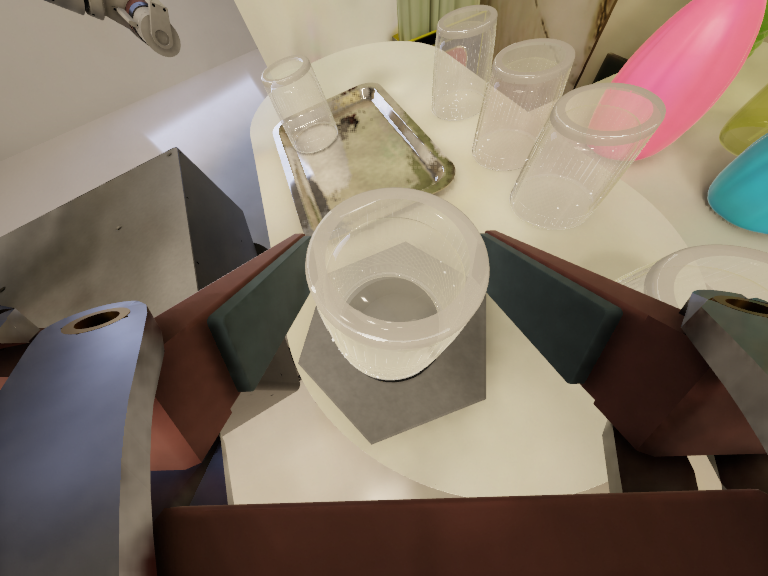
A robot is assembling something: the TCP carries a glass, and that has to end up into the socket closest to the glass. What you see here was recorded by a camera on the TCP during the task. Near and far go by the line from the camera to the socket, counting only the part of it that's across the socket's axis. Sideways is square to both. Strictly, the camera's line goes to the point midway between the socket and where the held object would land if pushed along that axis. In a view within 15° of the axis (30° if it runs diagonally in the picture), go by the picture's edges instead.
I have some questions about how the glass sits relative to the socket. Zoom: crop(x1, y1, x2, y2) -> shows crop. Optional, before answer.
crop(260, 220, 500, 460)
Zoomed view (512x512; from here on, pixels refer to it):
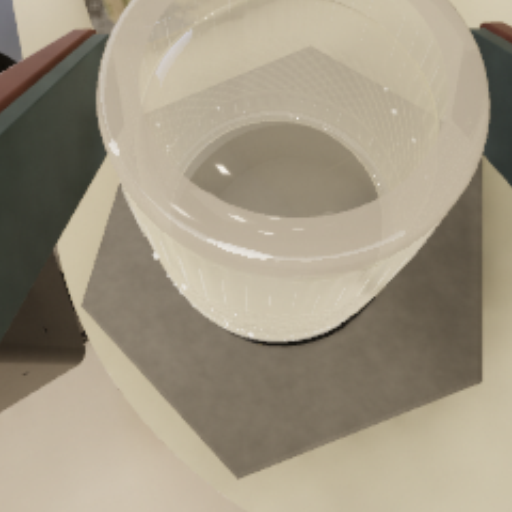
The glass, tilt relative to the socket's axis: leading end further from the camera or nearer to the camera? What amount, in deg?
5.8° further
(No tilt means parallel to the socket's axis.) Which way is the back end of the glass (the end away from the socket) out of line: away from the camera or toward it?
Toward it
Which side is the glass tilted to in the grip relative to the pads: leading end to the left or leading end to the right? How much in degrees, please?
0.3° left
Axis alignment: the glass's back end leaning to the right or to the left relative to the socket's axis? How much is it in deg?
9.4° right
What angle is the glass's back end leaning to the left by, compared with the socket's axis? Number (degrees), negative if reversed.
-9.4
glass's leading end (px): (276, 216)
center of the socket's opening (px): (280, 224)
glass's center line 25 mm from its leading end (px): (279, 193)
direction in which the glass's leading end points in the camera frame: [-0.01, 0.41, 0.91]
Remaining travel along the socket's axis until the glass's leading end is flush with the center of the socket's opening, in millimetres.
Can't tell exactly from this far: probably 0 to 18 mm. A closer look would help.
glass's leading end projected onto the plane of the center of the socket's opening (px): (280, 223)
